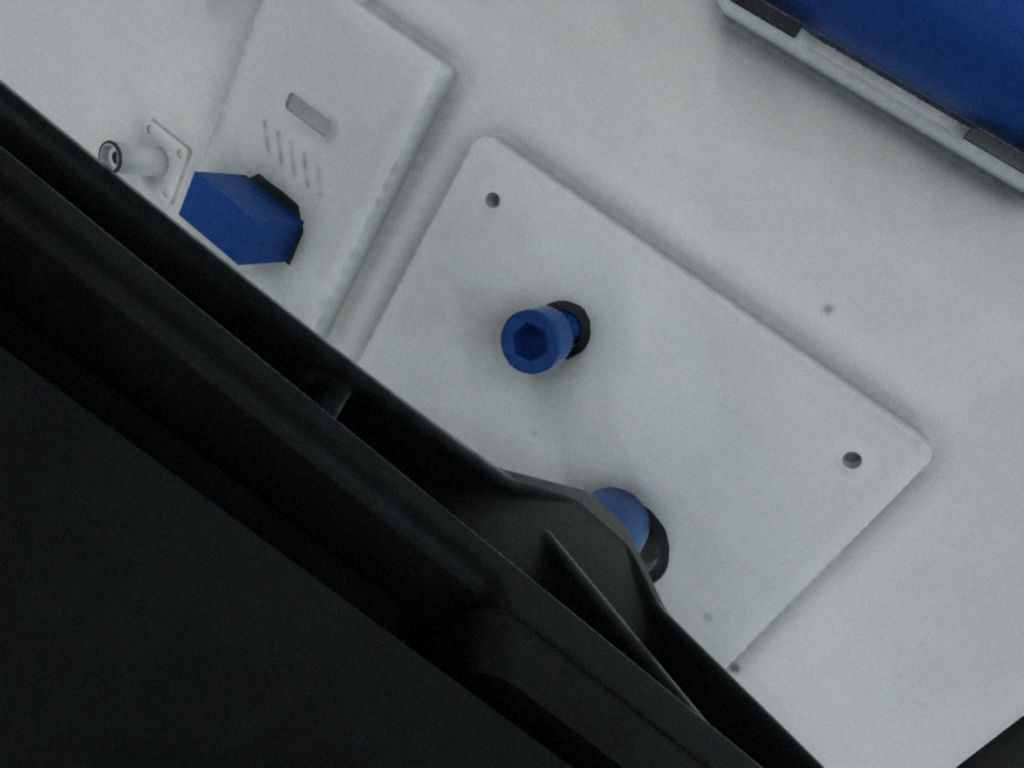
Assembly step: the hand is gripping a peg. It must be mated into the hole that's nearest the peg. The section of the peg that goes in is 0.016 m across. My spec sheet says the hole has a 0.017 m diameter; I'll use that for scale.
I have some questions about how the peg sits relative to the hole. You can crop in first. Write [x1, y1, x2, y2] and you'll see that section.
[490, 400, 700, 610]
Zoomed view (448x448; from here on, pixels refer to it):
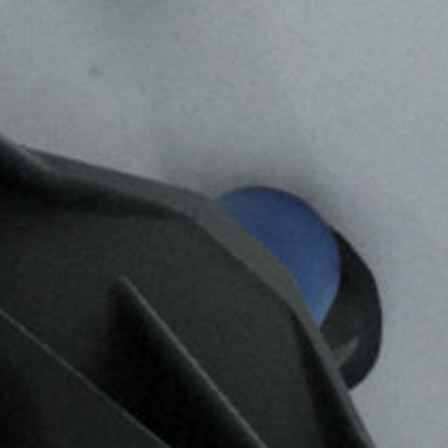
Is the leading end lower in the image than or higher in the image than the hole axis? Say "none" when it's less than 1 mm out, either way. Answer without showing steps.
Higher
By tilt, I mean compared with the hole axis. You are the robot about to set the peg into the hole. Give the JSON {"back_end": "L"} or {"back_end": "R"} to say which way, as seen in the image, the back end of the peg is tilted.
{"back_end": "R"}
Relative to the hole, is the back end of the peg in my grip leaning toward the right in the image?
Yes
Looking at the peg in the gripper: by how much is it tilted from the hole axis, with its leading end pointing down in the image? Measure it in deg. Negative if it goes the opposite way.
+6
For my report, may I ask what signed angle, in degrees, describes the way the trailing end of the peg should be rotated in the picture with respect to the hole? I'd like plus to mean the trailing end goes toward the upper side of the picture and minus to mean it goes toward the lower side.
-6°
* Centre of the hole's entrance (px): (279, 307)
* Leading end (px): (262, 261)
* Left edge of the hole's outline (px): (200, 293)
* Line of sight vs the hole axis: 28°
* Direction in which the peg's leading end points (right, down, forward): [0.33, -0.11, 0.94]
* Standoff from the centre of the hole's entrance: 2.0 mm
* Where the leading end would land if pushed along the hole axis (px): (268, 253)
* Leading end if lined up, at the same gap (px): (273, 315)
